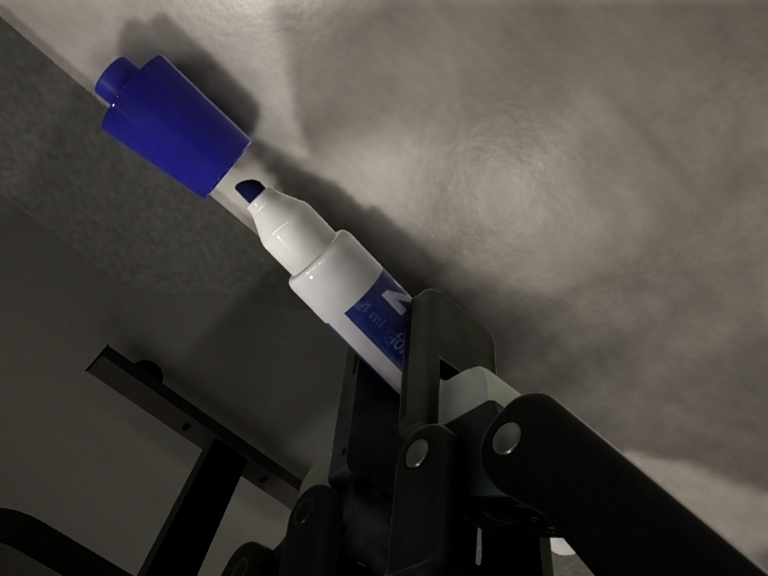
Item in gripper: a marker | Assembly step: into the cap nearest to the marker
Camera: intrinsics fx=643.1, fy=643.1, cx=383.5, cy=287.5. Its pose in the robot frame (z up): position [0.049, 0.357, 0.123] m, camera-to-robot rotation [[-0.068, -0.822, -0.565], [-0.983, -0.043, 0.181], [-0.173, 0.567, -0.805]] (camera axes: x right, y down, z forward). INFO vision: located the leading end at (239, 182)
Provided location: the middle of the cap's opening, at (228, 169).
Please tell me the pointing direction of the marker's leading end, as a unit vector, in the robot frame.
[0.75, 0.66, -0.11]
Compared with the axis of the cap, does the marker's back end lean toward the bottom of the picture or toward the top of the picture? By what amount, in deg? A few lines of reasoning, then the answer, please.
Leading end at (239, 182)
30 mm back along its center line: (339, 285)
If it were straight, that would be at (350, 271)
The difference has a component of 16.9 px toward the bottom of the picture
At about 4.61 px/mm, that's 16.9 / 4.61 = 3.7 mm
Its back end leans asin(3.7 / 30) = 7° that way, so its leading end points toward the top of the picture
So: Down, 7°
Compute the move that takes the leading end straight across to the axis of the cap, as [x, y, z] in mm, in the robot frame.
[0.4, -0.4, -0.2]
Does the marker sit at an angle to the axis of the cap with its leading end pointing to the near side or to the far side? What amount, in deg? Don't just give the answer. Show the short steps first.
If it were straight, the marker would be seen about 90° from end-on
It's seen about 87° from end-on
Its back end leans 90 - 87 = 3° to the near side, so its leading end points to the far side
So: Far side, 3°
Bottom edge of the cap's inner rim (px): (207, 195)
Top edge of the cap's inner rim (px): (249, 144)
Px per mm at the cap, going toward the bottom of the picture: 4.9
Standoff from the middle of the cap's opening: 3.2 mm
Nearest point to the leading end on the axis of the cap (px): (240, 179)
